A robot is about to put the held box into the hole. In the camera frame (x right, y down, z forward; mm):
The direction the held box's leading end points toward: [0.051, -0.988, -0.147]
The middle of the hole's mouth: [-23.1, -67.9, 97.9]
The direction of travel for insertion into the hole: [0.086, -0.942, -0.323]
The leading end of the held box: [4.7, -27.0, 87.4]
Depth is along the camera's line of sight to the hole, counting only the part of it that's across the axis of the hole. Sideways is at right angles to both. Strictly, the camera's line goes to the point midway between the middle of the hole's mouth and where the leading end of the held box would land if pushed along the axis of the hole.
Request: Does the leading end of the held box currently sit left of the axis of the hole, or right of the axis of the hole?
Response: Right
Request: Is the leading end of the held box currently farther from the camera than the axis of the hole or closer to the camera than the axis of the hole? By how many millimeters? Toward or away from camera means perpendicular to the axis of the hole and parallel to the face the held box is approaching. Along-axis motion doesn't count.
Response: Closer, 26 mm
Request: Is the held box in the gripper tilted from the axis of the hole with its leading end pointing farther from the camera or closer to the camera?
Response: Farther
